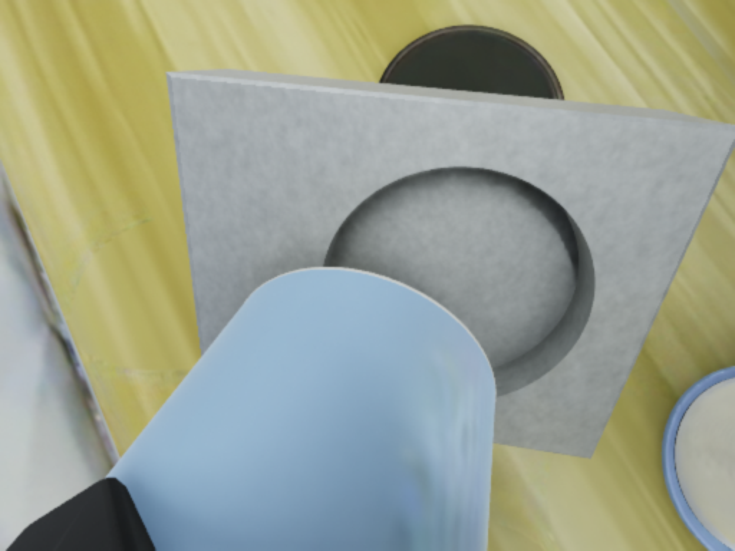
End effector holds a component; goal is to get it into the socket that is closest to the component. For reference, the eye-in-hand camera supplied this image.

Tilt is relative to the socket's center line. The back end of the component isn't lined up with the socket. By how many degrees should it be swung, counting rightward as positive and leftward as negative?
+8°
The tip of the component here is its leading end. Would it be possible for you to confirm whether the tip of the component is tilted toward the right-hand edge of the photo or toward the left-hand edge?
It is tilted toward the right-hand edge.
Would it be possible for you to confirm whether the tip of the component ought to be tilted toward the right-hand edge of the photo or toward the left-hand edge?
It ought to be tilted toward the left-hand edge.
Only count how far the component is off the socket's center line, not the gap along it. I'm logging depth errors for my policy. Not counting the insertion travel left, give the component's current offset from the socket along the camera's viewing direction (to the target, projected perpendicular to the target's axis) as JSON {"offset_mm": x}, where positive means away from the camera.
{"offset_mm": 20.7}
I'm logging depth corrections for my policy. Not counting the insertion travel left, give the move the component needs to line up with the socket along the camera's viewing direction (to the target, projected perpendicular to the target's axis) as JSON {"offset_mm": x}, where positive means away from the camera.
{"offset_mm": -20.7}
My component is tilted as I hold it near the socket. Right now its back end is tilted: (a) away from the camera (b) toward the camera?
a
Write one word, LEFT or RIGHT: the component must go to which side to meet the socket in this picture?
RIGHT
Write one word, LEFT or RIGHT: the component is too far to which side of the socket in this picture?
LEFT
